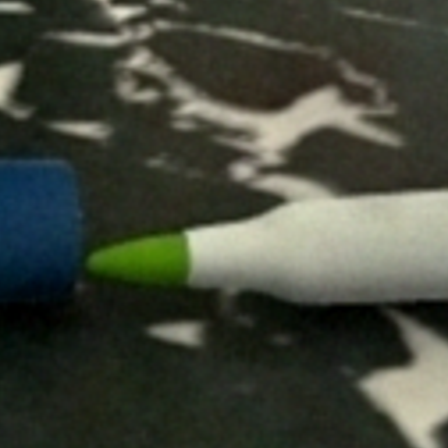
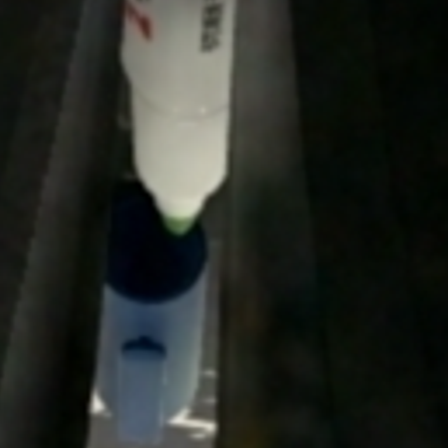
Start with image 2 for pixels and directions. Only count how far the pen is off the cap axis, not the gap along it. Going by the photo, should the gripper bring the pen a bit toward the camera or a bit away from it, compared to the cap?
A bit toward the camera, 1.8 mm.
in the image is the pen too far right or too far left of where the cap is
too far right
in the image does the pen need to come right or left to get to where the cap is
left
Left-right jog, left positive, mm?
2.4 mm
